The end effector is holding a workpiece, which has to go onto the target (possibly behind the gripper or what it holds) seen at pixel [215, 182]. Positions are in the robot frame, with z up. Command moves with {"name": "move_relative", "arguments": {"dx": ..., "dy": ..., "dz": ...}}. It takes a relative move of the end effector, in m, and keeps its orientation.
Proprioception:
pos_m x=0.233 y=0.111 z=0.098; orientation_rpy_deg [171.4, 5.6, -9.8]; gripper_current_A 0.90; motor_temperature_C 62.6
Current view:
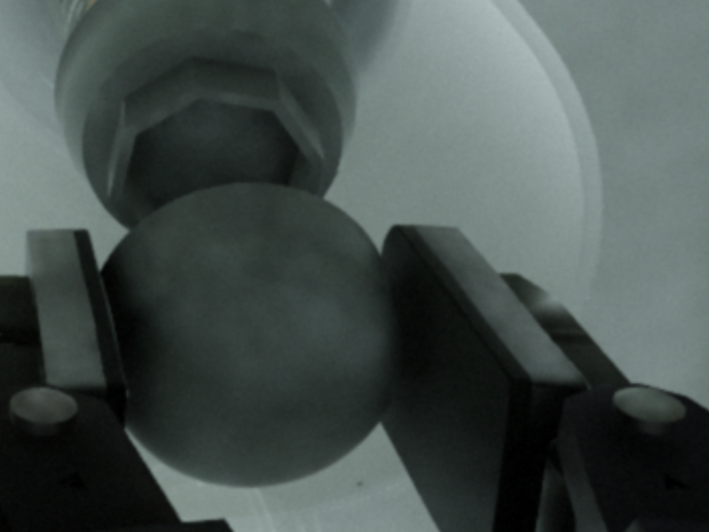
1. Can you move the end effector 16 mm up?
{"name": "move_relative", "arguments": {"dx": 0.000, "dy": 0.000, "dz": 0.016}}
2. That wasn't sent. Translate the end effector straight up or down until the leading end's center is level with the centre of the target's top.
{"name": "move_relative", "arguments": {"dx": 0.000, "dy": 0.000, "dz": -0.025}}
